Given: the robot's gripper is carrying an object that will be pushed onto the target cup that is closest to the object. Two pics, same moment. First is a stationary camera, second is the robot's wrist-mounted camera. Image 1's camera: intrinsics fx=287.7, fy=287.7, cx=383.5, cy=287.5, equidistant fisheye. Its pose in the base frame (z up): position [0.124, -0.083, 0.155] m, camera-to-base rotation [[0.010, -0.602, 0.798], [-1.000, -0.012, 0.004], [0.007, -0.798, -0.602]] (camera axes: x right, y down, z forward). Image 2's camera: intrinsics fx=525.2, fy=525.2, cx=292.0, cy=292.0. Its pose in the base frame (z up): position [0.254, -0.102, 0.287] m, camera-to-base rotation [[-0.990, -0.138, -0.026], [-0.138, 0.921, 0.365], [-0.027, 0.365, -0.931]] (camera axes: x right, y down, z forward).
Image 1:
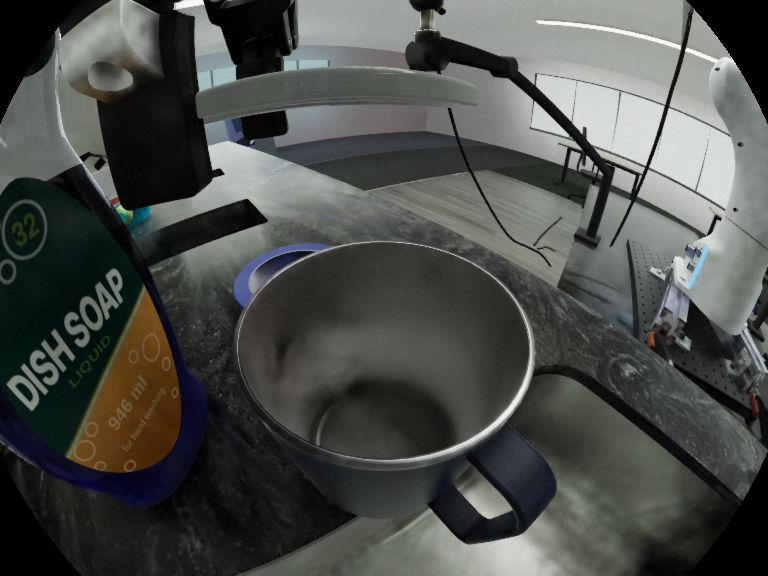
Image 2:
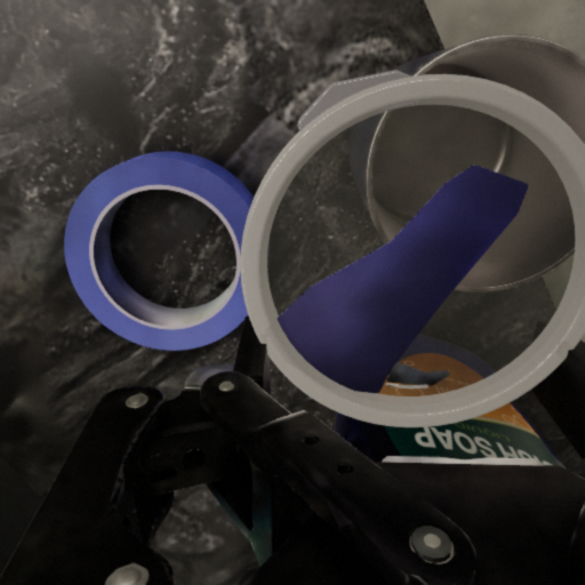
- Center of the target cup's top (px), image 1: [384, 312]
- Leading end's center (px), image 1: [317, 106]
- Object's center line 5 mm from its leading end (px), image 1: [317, 91]
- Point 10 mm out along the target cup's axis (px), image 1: [384, 283]
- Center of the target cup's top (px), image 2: [493, 174]
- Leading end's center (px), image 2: [410, 270]
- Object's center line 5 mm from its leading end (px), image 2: [414, 276]
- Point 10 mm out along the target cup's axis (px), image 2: [503, 179]
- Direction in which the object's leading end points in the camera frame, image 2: [0.03, -0.36, 0.93]
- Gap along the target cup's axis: 54.2 mm
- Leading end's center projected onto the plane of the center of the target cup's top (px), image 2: [383, 221]
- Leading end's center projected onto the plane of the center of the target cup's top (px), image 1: [328, 251]
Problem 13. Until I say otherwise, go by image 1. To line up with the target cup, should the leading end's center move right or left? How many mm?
16.9 mm right
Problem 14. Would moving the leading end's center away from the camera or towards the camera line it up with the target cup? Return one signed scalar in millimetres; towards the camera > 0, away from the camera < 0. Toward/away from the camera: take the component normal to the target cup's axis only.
36.9
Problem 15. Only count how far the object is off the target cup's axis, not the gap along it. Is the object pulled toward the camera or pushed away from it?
pushed
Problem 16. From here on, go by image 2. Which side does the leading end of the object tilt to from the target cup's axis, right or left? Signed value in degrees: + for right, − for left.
0
